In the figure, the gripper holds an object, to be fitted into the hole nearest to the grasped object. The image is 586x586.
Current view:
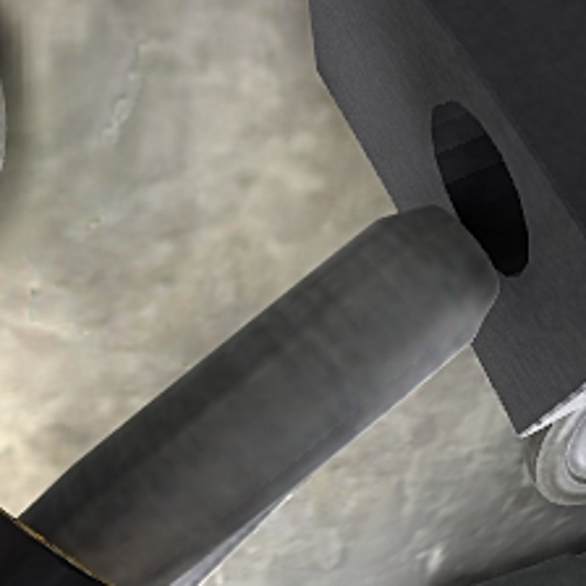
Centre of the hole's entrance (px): [476, 189]
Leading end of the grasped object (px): [460, 249]
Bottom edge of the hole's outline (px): [515, 278]
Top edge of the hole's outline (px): [436, 102]
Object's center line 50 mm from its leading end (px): [208, 456]
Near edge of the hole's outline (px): [509, 170]
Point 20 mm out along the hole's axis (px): [357, 240]
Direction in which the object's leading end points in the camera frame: [0.77, -0.63, 0.08]
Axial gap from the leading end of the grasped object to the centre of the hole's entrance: 4.9 mm
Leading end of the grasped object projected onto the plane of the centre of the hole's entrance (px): [487, 237]
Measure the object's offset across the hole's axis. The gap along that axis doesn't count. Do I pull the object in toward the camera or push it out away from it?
Pull it in toward the camera, 4.3 mm.
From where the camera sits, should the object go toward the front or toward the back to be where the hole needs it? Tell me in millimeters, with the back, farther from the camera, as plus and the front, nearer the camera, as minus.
-4.3 mm
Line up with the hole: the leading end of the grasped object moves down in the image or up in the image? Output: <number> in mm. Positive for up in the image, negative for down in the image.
7.4
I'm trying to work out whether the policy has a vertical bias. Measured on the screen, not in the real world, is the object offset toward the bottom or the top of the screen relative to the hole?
Bottom
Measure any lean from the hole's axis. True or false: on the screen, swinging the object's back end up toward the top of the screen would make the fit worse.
False
